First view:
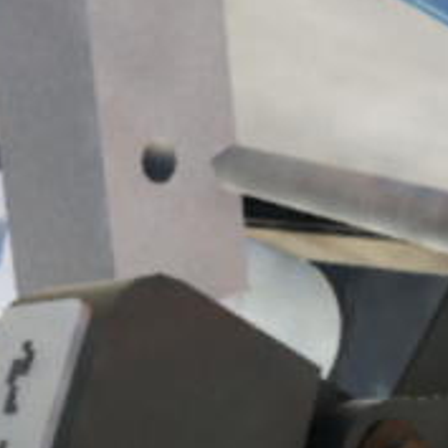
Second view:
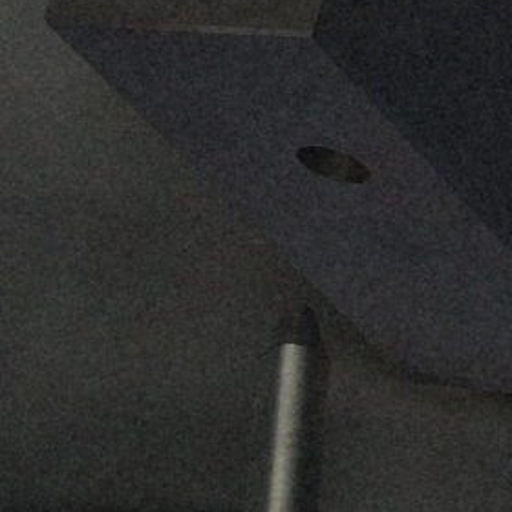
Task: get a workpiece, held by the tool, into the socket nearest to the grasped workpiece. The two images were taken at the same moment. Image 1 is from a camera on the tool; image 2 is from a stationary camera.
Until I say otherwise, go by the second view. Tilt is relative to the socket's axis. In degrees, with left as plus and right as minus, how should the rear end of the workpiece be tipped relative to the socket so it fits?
+12°
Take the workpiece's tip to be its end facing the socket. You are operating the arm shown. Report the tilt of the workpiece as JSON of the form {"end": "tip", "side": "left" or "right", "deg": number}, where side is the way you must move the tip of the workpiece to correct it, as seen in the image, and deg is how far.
{"end": "tip", "side": "right", "deg": 12}
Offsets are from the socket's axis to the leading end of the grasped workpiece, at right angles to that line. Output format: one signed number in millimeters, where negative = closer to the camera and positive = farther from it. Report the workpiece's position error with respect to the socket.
-1.0
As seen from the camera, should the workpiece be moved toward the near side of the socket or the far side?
far
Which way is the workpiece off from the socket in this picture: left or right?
right
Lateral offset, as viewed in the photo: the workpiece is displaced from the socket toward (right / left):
Right
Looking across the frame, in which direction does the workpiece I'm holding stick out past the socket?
To the right.
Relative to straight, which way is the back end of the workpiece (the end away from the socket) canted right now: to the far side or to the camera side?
Camera side
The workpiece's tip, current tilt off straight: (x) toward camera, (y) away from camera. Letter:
y
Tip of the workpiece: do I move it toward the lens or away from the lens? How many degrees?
Toward the lens, 12°
